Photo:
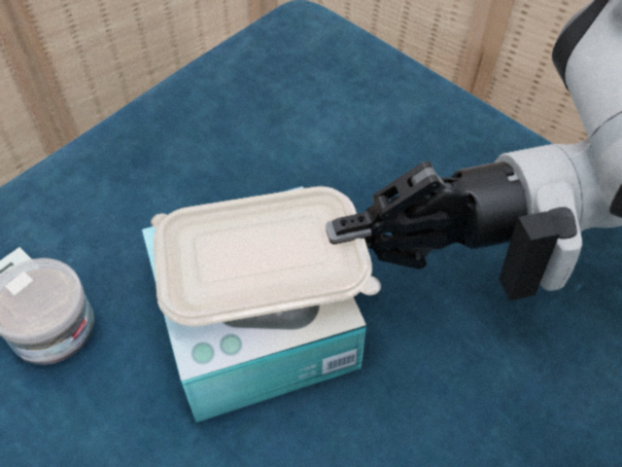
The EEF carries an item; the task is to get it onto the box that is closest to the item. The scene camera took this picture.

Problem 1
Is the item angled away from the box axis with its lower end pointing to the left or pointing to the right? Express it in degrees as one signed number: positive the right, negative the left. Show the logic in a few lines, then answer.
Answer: Lower end at [260, 252]
10 mm back along its center line: [259, 245]
If it were straight, that would be at [260, 246]
The difference has a component of 0.4 px to the left
At about 1.14 px/mm, that's 0.4 / 1.14 = 0.4 mm
Its rear end leans asin(0.4 / 10) = 2° that way, so its lower end points to the right
Answer: 2

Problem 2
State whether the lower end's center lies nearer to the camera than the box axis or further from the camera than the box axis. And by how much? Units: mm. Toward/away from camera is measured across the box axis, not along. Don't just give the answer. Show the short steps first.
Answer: Lower end at [260, 252], box at [248, 275]
Gap along the axis ≈ 29.1 mm
Pushed straight on, it lands at [261, 269]
Its miss has a component of 4.2 px further from the camera
Scale that way ≈ 0.92 px/mm
Offset = 4.2 / 0.92 = 4.6 mm
Answer: 4.6 mm further

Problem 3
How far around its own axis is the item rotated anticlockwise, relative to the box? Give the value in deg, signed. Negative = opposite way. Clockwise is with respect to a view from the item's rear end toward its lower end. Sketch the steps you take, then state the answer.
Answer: Across its lower end, its midline runs from [155, 270] to [362, 235]
Matched to the box, that would run from [157, 283] to [357, 223]
So it's rolled about 9° clockwise
Answer: -9

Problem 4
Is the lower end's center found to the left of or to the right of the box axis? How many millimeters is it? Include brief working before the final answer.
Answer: Lower end at [260, 252], box at [248, 275]
Gap along the axis ≈ 29.1 mm
Pushed straight on, it lands at [261, 269]
Its miss has a component of 13.7 px to the right
Scale that way ≈ 1.08 px/mm
Offset = 13.7 / 1.08 = 12.7 mm
Answer: 12.7 mm right

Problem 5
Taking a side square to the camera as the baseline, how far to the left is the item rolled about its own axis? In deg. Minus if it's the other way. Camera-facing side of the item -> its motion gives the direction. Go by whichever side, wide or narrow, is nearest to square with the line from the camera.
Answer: -3

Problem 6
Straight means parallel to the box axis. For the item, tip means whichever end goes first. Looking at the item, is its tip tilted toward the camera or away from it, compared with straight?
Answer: toward

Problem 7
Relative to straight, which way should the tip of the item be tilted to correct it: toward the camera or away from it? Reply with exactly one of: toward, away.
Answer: away

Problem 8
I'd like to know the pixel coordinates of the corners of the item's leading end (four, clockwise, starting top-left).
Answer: [151, 215], [346, 183], [381, 293], [159, 333]

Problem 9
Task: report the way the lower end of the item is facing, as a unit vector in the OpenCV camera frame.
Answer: [0.02, 0.62, 0.78]

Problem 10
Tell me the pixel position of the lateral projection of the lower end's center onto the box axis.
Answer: [246, 258]
